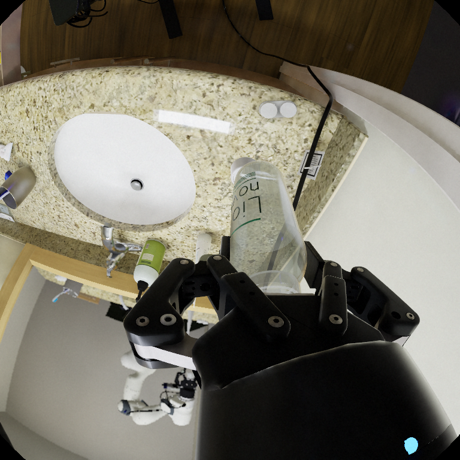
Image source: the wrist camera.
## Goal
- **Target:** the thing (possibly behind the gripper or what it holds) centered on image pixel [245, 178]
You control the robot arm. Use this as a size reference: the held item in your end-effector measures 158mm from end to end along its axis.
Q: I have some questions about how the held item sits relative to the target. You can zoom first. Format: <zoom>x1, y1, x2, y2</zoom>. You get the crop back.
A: <zoom>210, 140, 340, 270</zoom>
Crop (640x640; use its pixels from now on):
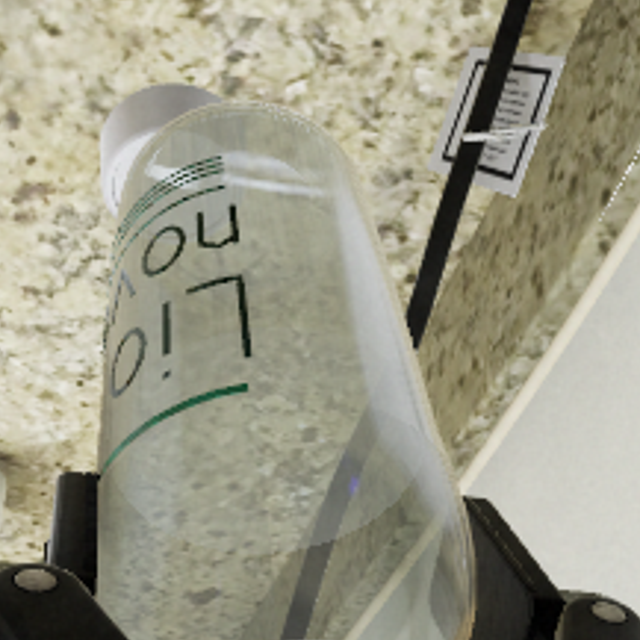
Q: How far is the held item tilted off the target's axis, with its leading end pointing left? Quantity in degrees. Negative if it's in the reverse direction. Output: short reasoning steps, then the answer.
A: Leading end at [240, 203]
50 mm back along its center line: [257, 341]
If it were straight, that would be at [253, 346]
The difference has a component of 3.4 px right
At about 5.17 px/mm, that's 3.4 / 5.17 = 0.7 mm
Its back end leans asin(0.7 / 50) = 1° that way, so its leading end points left
So: 1
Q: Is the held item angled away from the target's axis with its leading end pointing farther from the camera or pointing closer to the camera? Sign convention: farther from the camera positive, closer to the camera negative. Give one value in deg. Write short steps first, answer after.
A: If it were straight, the held item would be seen about 34° from end-on
It's seen about 32° from end-on
Its back end leans 34 - 32 = 2° closer to the camera, so its leading end points farther from the camera
So: 2
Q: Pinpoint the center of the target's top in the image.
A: [174, 189]
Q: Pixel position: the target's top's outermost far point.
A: [178, 246]
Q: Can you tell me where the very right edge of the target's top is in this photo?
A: [245, 186]
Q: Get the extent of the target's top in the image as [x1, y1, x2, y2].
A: [104, 129, 243, 245]
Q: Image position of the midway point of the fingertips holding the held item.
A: [268, 525]
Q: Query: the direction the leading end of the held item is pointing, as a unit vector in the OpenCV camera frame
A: [0.04, -0.71, 0.71]
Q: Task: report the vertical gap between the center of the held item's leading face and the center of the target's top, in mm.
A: 5.8 mm
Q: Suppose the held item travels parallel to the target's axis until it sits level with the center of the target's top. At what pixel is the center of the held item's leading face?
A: [239, 189]
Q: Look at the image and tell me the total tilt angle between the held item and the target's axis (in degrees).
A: 2°
